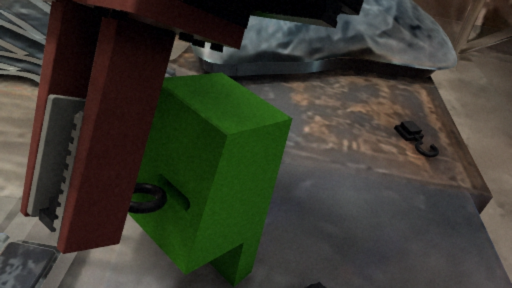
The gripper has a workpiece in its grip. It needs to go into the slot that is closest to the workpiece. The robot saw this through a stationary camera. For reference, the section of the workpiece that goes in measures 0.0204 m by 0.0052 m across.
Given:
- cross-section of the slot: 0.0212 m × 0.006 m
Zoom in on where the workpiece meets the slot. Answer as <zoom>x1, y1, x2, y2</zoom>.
<zoom>10, 50, 240, 280</zoom>
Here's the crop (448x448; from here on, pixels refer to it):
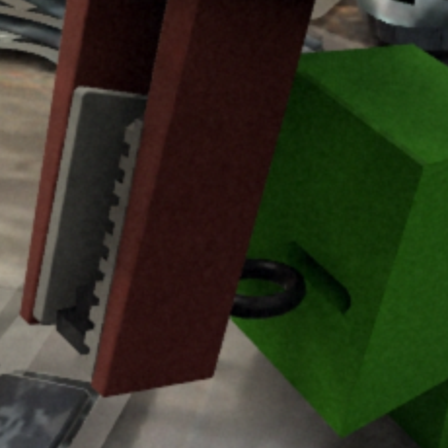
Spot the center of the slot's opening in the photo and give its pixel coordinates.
x=317, y=276
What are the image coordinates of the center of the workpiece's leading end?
x=297, y=274
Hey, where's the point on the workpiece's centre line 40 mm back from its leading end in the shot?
x=99, y=332
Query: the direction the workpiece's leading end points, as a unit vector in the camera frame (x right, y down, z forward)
[0.65, -0.15, 0.75]
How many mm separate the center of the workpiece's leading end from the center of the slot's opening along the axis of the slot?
3 mm
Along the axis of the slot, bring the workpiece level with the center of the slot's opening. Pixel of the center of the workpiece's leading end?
x=307, y=271
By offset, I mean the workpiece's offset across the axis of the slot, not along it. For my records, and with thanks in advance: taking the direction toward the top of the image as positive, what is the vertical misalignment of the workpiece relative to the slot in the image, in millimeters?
+2 mm
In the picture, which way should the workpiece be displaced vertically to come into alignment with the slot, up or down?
Down
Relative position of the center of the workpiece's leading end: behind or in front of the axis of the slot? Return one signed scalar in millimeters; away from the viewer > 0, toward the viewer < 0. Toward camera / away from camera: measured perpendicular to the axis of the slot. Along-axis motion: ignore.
3
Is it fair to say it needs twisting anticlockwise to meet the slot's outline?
No
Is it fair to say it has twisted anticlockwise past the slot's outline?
Yes
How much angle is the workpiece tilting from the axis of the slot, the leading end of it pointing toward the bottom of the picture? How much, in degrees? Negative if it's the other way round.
2
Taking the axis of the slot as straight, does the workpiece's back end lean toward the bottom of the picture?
No
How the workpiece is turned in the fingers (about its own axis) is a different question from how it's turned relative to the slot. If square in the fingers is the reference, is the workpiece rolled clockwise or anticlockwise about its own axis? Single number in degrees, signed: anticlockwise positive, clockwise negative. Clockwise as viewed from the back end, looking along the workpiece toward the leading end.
-2
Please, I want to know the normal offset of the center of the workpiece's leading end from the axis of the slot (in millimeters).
3 mm
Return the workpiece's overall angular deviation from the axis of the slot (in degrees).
2°
